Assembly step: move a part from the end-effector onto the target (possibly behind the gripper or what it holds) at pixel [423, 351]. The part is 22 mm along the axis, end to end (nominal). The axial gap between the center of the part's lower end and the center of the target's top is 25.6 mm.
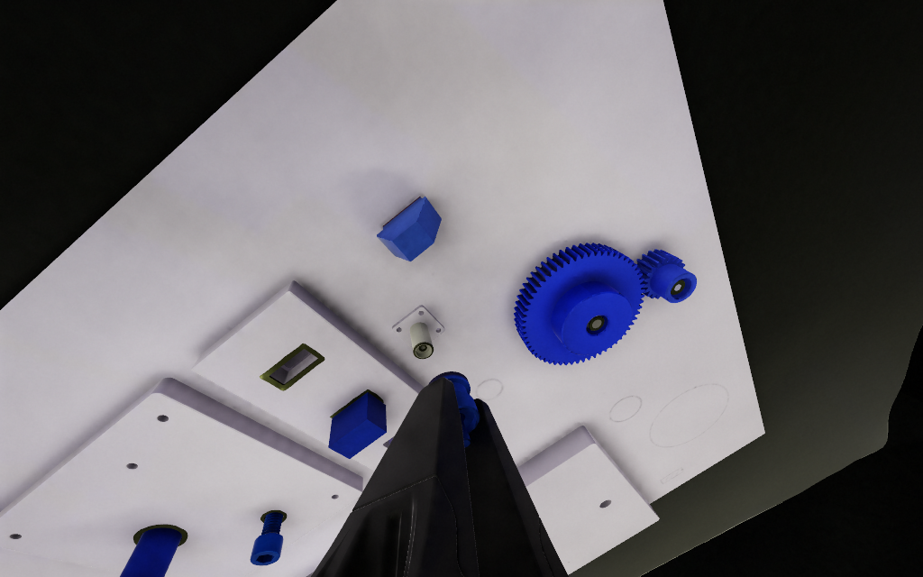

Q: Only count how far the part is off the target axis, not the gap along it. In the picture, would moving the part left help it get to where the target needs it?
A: Yes
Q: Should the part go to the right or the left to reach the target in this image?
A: The left
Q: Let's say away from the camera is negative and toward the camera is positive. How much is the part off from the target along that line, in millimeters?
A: +3.5 mm
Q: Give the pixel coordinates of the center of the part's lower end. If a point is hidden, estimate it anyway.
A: [447, 387]
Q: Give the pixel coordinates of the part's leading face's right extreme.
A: [468, 380]
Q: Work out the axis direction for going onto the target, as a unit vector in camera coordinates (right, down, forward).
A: [-0.23, -0.46, 0.86]
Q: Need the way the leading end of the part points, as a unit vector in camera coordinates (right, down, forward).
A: [-0.25, -0.46, 0.85]
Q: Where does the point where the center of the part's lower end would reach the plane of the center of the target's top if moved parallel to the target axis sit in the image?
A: [435, 341]
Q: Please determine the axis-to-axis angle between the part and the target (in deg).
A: 1.6
